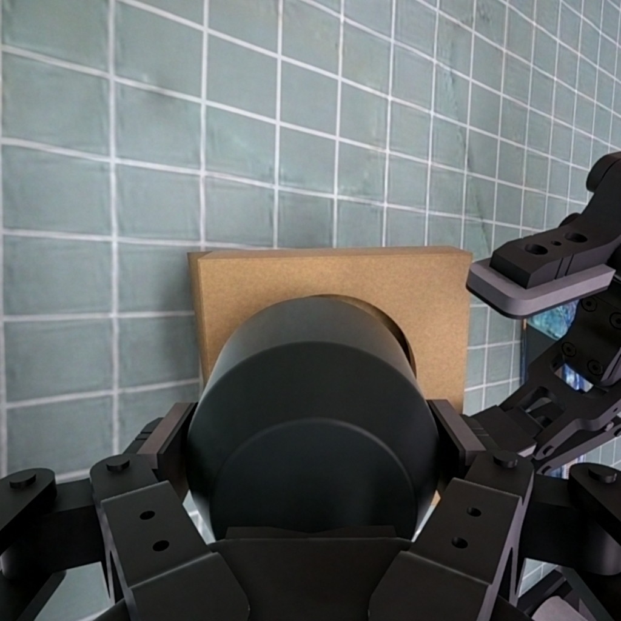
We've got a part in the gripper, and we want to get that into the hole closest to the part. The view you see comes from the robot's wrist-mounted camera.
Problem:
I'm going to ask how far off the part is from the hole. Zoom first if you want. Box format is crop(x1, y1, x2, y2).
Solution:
crop(140, 190, 500, 550)
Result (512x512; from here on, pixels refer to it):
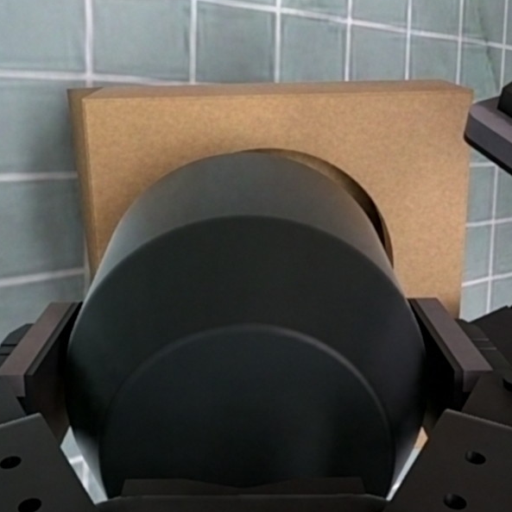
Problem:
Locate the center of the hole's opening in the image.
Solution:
(267,271)
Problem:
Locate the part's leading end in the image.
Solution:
(244,292)
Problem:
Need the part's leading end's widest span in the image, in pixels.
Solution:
285 px
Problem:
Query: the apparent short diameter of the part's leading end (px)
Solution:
265 px
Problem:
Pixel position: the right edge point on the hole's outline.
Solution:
(393,264)
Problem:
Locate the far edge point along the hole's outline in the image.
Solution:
(273,383)
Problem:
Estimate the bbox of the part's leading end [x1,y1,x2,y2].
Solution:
[102, 152, 387, 418]
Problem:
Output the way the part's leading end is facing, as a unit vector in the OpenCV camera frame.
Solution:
[0.00, -0.22, 0.98]
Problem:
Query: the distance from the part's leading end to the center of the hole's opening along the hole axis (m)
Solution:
0.0253 m
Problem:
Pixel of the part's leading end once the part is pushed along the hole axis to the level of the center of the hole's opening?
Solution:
(244,257)
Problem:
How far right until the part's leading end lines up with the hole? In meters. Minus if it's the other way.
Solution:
0.0068
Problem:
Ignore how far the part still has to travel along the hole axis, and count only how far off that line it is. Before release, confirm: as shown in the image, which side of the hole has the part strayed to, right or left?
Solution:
Left
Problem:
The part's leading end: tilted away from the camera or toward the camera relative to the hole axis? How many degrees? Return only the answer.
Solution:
Away, 1°
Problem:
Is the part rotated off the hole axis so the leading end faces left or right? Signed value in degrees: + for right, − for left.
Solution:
0
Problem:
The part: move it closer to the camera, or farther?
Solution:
Farther
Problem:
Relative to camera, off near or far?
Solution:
Near
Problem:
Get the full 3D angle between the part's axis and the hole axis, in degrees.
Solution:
1°
